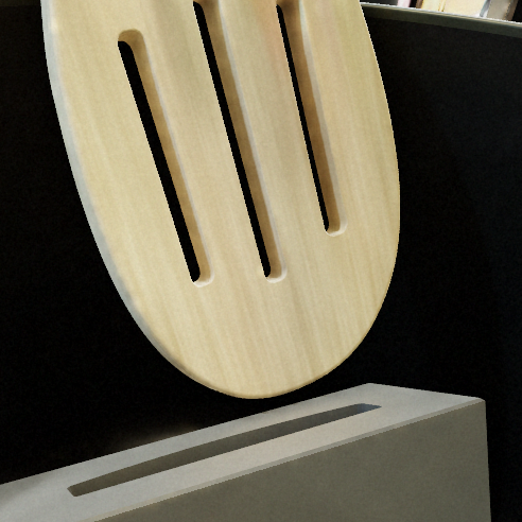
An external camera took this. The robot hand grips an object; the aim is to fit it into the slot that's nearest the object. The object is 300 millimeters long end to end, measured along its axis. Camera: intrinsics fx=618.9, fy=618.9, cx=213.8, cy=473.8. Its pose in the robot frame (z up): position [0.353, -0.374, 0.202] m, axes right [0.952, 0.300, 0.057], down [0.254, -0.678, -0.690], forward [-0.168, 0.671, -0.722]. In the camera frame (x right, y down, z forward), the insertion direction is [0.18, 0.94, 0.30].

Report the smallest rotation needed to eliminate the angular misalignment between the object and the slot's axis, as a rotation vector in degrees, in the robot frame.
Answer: [-8, 3, -4]
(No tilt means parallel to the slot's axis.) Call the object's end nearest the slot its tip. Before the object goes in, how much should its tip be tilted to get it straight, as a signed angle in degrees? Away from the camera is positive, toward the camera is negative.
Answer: -7°
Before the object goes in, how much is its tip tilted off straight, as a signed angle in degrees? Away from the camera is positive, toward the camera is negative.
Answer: +7°
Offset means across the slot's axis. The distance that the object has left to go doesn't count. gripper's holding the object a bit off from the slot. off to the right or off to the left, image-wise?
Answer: to the right
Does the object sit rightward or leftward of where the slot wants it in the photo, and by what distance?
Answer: Rightward, 13.4 mm
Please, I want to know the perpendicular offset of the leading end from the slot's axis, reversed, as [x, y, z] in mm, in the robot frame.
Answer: [-7.6, -24.7, 7.8]
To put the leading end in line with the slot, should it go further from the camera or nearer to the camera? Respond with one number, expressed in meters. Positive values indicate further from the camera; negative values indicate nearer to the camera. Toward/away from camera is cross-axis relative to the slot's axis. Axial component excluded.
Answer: -0.0235
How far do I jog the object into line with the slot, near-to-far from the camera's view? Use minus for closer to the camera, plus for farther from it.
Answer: -23.5 mm
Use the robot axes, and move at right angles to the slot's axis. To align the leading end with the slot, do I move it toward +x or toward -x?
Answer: -x
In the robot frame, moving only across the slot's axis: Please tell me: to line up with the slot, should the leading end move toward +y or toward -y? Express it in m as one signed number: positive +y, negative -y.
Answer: -0.0247
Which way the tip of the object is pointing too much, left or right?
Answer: It points too much to the right.
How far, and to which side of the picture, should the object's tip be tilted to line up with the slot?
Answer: 6° to the left
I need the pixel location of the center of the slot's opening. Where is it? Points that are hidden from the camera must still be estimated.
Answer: [231, 443]
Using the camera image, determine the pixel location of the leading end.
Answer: [297, 385]
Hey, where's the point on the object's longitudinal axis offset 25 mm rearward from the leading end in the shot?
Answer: [266, 256]
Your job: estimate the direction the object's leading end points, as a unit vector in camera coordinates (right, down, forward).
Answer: [0.28, 0.87, 0.40]
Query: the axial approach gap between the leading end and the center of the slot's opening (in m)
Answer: 0.0032 m
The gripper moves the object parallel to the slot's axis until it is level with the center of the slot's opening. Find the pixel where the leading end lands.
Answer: [299, 401]
